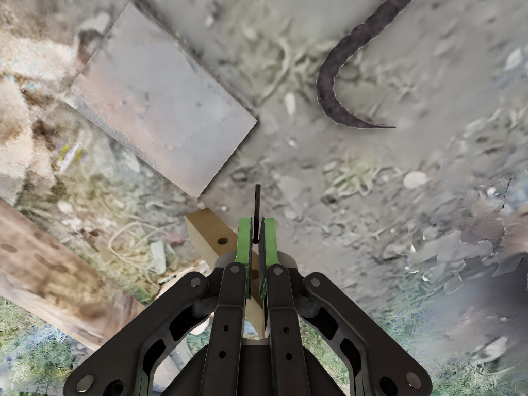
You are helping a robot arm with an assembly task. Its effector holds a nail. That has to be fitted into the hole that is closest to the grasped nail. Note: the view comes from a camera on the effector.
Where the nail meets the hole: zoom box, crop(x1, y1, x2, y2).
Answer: crop(190, 180, 310, 300)
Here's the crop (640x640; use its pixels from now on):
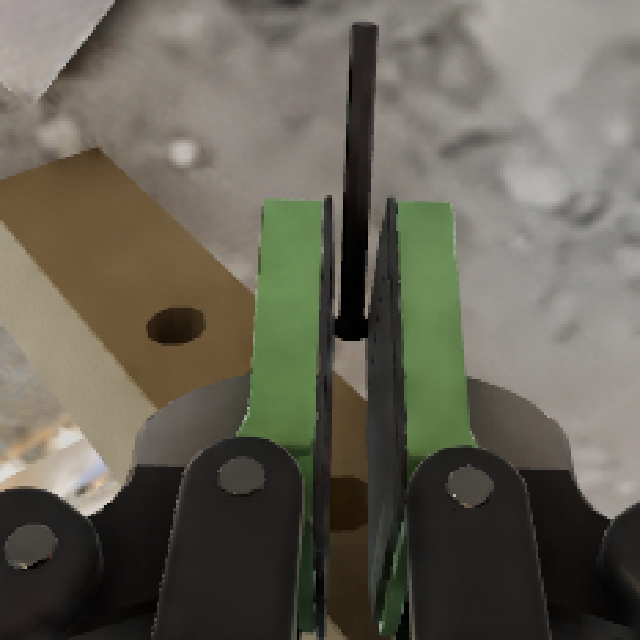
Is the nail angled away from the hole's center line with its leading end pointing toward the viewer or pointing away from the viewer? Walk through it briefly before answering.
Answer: If it were straight, the nail would be seen about 51° from end-on
It's seen about 61° from end-on
Its back end leans 61 - 51 = 10° away from the viewer, so its leading end points toward the viewer
Final answer: Toward
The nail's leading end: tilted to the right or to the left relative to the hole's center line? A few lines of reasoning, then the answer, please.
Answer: Leading end at [350, 331]
30 mm back along its center line: [360, 116]
If it were straight, that would be at [342, 133]
The difference has a component of 19.0 px to the right
At about 8.18 px/mm, that's 19.0 / 8.18 = 2.3 mm
Its back end leans asin(2.3 / 30) = 4° that way, so its leading end points to the left
Final answer: Left
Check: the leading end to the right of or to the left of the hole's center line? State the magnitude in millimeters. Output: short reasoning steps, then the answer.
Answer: Leading end at [350, 331], hole at [341, 503]
Gap along the axis ≈ 31.0 mm
Pushed straight in, it lands at [358, 502]
Its miss has a component of 16.3 px to the right
Scale that way ≈ 6.96 px/mm
Offset = 16.3 / 6.96 = 2.3 mm
Final answer: Right, 2.3 mm
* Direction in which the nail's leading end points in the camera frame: [-0.05, 0.95, 0.31]
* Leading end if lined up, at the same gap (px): [333, 332]
